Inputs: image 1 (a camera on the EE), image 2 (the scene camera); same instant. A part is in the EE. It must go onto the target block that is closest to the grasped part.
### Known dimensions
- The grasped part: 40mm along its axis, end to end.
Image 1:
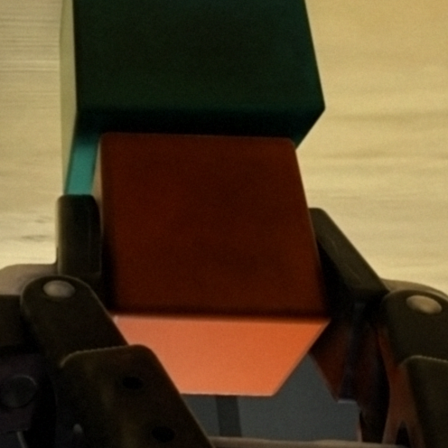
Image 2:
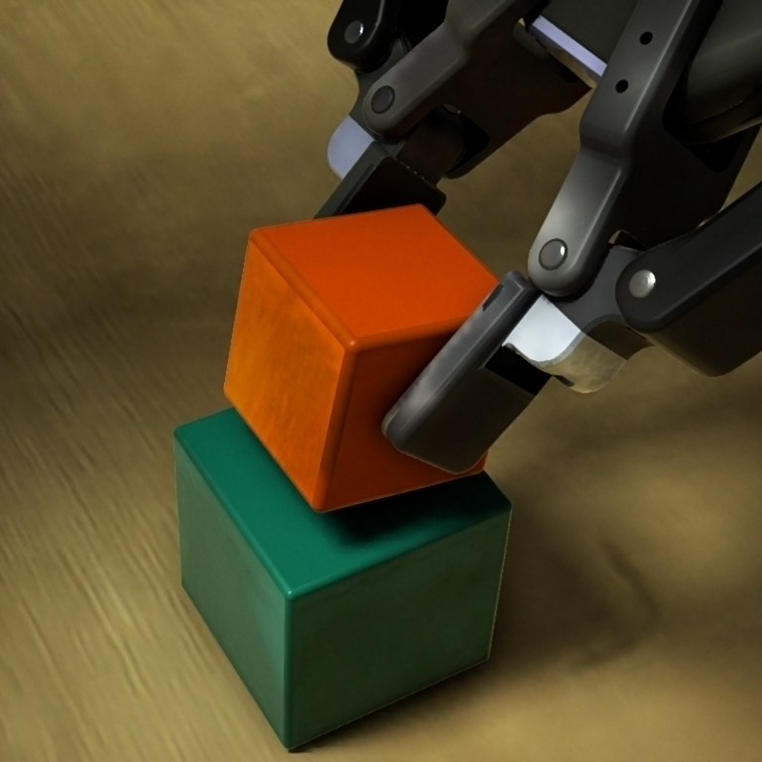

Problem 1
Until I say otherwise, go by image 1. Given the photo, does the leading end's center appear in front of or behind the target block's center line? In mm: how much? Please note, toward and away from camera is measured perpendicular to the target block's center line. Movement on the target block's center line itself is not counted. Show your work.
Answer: Image 1: leading end at x=181, y=184, target block at x=179, y=163
Image 2: leading end at x=352, y=434, target block at x=340, y=464
Let g be the gap along the axis, d the offset away from image 1's camera, and s the offset to the right in image 1
s ≈ -0.1 mm
In image 1 it looks 4.7 mm out along the axis: 0.91 g + 0.4 d = 4.7
In image 2 it looks 5.9 mm out along the axis: 0.69 g - 0.51 d - 0.52 s = 5.9
Solving: g = 6.4 mm, d = -2.8 mm
Final answer: in front, 2.8 mm
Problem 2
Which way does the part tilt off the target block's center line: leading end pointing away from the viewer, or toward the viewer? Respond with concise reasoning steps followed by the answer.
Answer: If it were straight, the part would be seen about 68° from end-on
It's seen about 57° from end-on
Its rear end leans 68 - 57 = 11° toward the viewer, so its leading end points away from the viewer
Final answer: away
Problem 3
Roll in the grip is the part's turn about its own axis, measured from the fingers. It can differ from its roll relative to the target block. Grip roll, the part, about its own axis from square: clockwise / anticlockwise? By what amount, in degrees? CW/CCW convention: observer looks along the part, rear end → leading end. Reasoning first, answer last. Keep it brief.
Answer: Across its leading end, its midline runs from x=92, y=181 to x=270, y=187
Square in the fingers, that would run from x=92, y=181 to x=270, y=187
So it's rolled about 0°
Final answer: 0°
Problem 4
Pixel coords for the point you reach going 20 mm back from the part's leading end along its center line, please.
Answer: x=190, y=266
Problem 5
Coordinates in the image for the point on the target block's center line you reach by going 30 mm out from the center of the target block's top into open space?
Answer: x=193, y=293
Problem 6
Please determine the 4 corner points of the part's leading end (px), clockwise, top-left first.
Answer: x=100, y=128, x=295, y=134, x=249, y=232, x=86, y=226
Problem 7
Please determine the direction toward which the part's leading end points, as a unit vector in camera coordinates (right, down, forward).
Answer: [0.02, -0.80, 0.60]
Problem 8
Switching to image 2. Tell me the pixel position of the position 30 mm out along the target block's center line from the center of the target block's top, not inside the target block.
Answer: x=346, y=353
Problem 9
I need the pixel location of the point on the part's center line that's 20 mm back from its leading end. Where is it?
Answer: x=370, y=353
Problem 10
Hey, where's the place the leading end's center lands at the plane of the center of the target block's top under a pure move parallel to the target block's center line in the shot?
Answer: x=350, y=457
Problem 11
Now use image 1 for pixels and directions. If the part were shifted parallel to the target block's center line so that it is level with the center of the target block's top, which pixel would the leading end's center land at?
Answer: x=178, y=158
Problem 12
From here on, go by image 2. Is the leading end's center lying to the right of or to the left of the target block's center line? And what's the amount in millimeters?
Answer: right, 1.9 mm
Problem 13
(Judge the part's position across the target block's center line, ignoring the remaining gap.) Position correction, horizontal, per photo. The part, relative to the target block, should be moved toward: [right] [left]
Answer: Left
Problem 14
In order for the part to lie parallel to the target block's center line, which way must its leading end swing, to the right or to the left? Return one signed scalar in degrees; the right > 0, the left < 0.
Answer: 8
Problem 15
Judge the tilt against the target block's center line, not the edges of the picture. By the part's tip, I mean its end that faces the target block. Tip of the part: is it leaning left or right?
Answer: Left.
